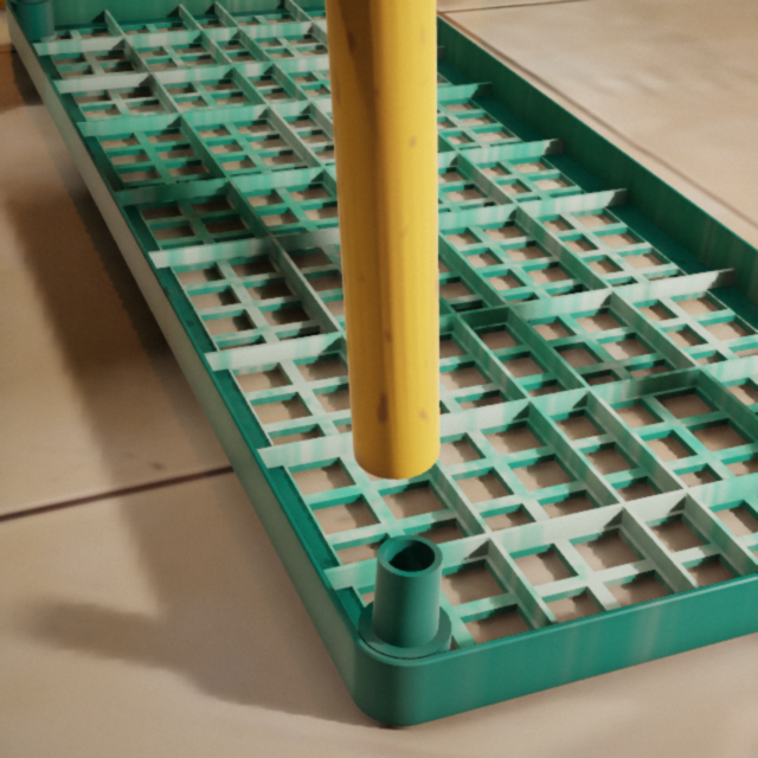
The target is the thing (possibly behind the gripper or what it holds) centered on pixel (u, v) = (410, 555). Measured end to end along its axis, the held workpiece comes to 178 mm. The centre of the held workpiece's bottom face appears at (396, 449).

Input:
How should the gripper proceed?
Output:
Swing the held workpiece's rear end 4 degrees to the right and 7 degrees away from the viewer, pivoting on its lower end. Move the held workpiece 4.8 mm to the right. Then push it straight on.
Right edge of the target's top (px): (443, 557)
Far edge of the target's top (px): (411, 534)
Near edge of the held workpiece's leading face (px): (394, 479)
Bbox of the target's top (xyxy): [377, 534, 442, 576]
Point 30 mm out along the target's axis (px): (417, 452)
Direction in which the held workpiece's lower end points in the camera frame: [0.03, 0.78, 0.63]
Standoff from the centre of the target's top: 30.1 mm
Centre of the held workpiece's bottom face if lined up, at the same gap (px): (417, 451)
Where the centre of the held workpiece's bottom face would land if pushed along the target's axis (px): (390, 553)
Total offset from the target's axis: 4.8 mm
